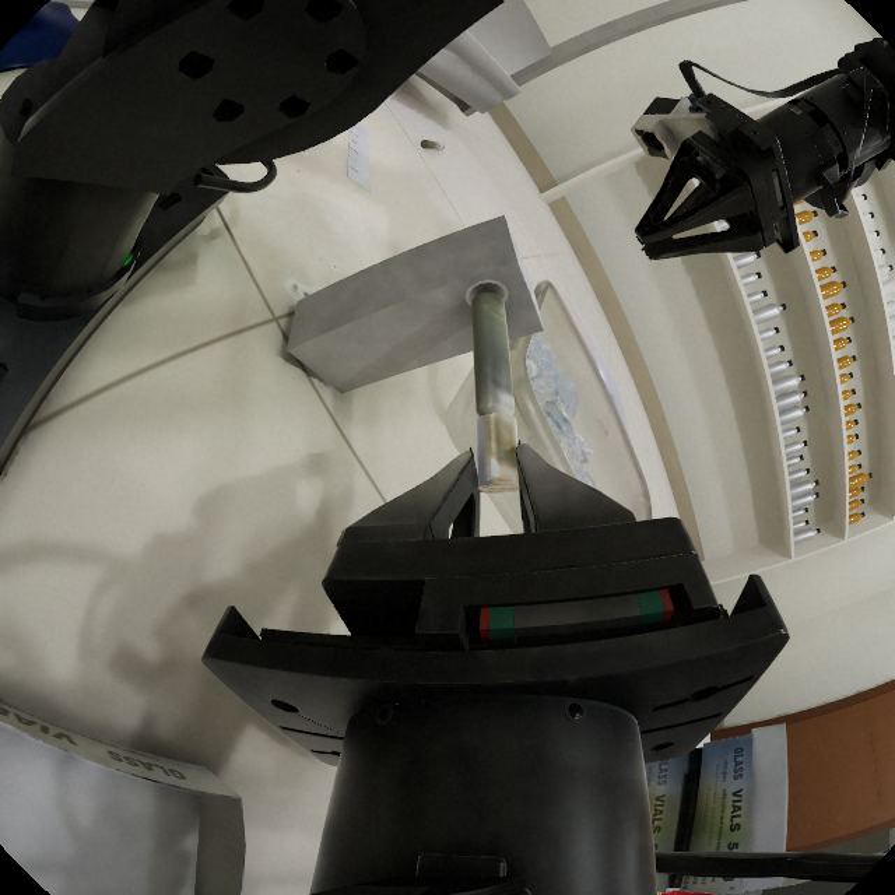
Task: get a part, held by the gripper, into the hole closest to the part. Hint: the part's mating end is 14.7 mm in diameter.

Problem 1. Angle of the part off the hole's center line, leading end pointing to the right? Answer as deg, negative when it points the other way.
4
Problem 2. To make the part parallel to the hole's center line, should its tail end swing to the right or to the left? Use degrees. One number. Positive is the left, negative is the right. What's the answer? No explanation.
-4
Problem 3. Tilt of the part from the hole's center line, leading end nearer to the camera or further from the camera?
nearer
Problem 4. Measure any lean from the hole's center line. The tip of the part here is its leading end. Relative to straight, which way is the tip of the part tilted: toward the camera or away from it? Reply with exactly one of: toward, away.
toward
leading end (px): (487, 301)
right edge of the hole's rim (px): (504, 293)
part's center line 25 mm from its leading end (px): (491, 349)
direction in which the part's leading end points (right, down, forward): [-0.01, -0.95, 0.32]
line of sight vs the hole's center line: 44°
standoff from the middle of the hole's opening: 1 mm
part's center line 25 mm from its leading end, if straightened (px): (494, 345)
